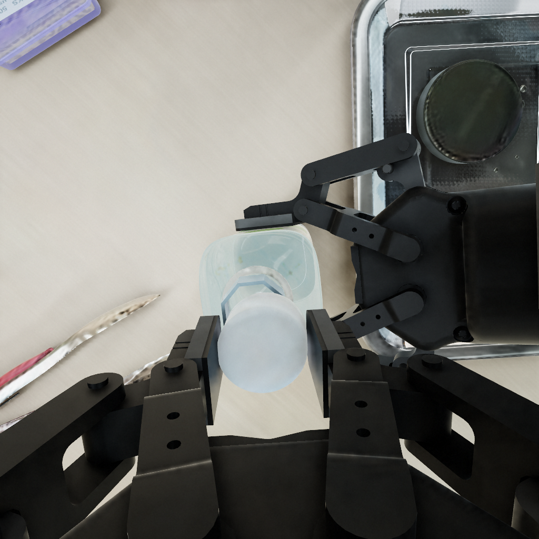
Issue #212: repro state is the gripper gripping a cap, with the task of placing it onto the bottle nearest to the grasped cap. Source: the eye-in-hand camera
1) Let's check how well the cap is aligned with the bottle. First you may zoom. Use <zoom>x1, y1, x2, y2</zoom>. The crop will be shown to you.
<zoom>170, 240, 340, 410</zoom>
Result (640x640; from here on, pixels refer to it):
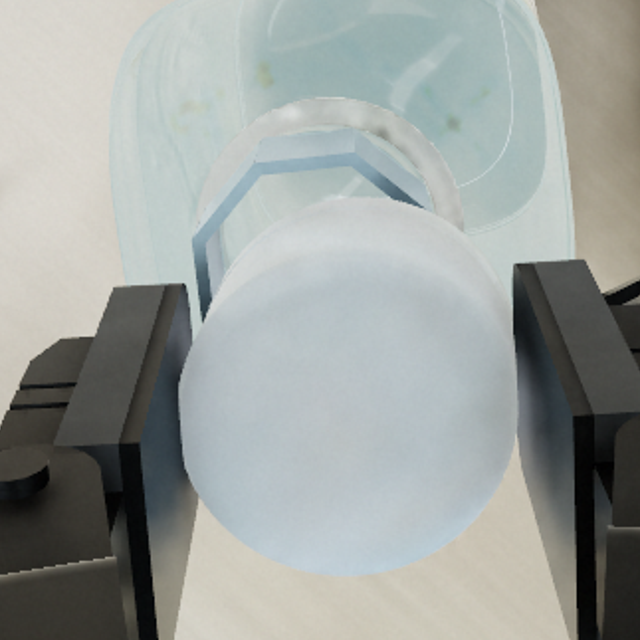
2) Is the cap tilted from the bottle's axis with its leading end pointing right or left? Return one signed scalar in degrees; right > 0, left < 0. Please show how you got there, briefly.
Leading end at [361, 347]
20 mm back along its center line: [365, 419]
If it were straight, that would be at [363, 411]
The difference has a component of 2.6 px right
At about 11.0 px/mm, that's 2.6 / 11.0 = 0.2 mm
Its rear end leans asin(0.2 / 20) = 1° that way, so its leading end points left
Final answer: -1
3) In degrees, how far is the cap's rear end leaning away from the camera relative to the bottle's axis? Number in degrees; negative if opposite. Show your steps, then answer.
Leading end at [361, 347]
20 mm back along its center line: [365, 419]
If it were straight, that would be at [363, 411]
The difference has a component of 8.6 px farther from the camera
At about 10.59 px/mm, that's 8.6 / 10.59 = 0.8 mm
Its rear end leans asin(0.8 / 20) = 2° that way, so its leading end points closer to the camera
Final answer: 2
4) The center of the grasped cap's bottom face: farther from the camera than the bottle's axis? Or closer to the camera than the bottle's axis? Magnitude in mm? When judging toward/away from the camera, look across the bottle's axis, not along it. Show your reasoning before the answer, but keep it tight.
Leading end at [361, 347], bottle at [318, 275]
Gap along the axis ≈ 5.5 mm
Pushed straight on, it lands at [360, 332]
Its miss has a component of 56.1 px farther from the camera
Scale that way ≈ 9.14 px/mm
Offset = 56.1 / 9.14 = 6.1 mm
Final answer: farther, 6.1 mm
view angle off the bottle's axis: 14°
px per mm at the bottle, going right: 9.4
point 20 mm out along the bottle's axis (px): [315, 328]
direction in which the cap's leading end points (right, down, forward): [-0.03, -0.18, 0.98]
